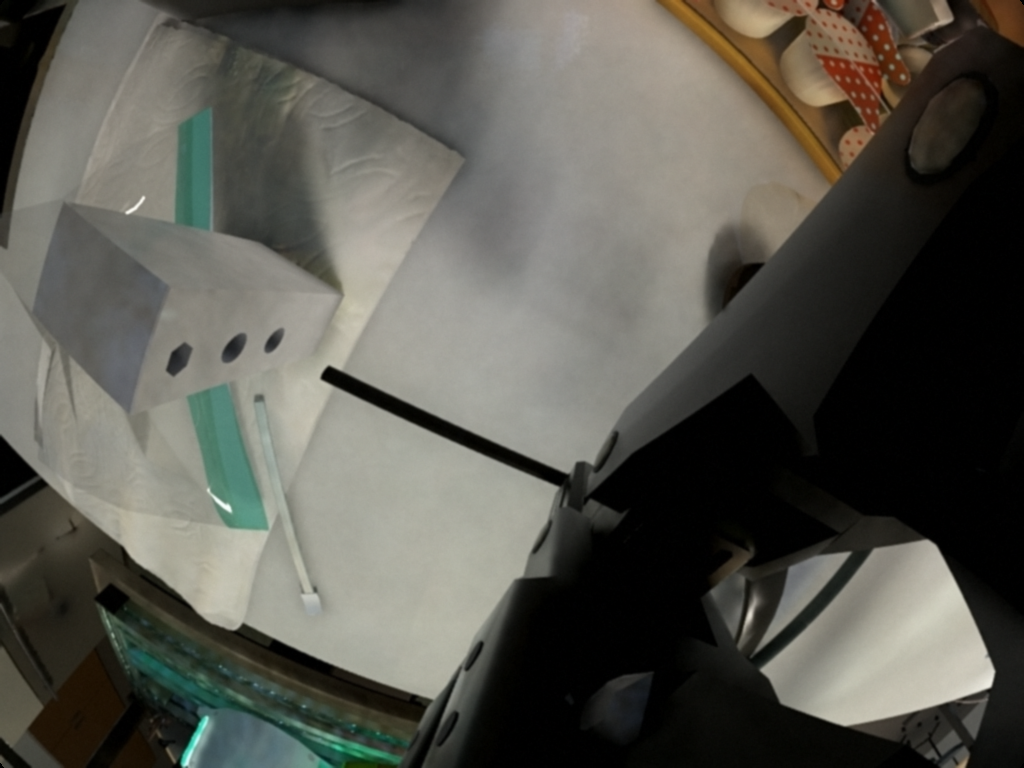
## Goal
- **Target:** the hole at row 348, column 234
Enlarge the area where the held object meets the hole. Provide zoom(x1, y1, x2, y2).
zoom(150, 210, 450, 510)
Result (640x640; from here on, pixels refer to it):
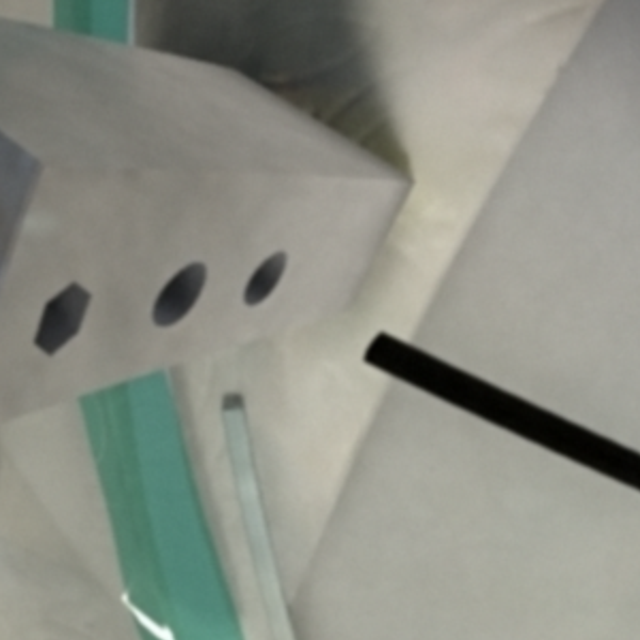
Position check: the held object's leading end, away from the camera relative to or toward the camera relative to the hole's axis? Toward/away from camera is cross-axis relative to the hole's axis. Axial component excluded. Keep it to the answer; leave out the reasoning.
away
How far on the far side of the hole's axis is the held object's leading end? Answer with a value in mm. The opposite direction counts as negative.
2
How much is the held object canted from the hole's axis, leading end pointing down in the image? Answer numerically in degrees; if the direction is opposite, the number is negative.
6
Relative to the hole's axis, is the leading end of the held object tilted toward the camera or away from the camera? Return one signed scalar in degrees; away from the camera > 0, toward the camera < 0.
-1
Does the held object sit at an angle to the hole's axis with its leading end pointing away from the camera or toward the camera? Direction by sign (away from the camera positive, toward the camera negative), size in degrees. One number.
-1
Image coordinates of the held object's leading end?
(373, 346)
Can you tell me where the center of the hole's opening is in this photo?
(179, 294)
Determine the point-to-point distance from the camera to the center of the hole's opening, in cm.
10.8 cm
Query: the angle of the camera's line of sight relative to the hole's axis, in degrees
64
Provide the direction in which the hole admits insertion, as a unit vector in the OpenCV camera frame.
[-0.85, -0.51, -0.12]
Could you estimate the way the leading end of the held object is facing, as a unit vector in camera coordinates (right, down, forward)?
[-0.89, -0.42, -0.15]
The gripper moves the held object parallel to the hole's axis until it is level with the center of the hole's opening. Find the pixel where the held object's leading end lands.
(219, 246)
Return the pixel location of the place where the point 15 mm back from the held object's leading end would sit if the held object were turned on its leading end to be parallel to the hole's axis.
(490, 419)
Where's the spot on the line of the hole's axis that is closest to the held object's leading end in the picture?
(335, 400)
